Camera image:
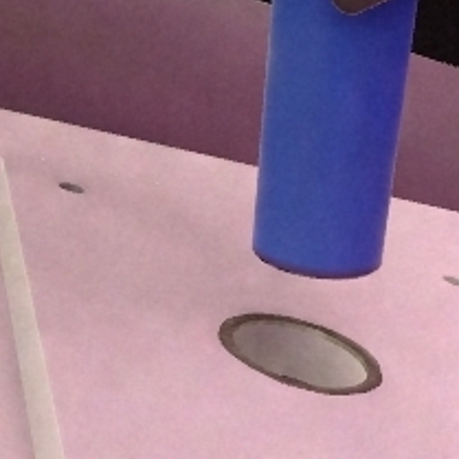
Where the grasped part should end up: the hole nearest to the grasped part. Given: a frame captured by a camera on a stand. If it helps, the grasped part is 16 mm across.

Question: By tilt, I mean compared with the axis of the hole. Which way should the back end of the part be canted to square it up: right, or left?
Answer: It should be canted right.
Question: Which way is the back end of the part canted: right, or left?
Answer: It's canted left.
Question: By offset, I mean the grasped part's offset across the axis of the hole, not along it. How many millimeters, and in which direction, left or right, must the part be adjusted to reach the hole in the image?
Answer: 1.6 mm, right
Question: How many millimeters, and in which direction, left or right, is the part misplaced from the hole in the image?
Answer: 1.6 mm, left
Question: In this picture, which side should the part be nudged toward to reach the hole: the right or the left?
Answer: It should be nudged toward the right.
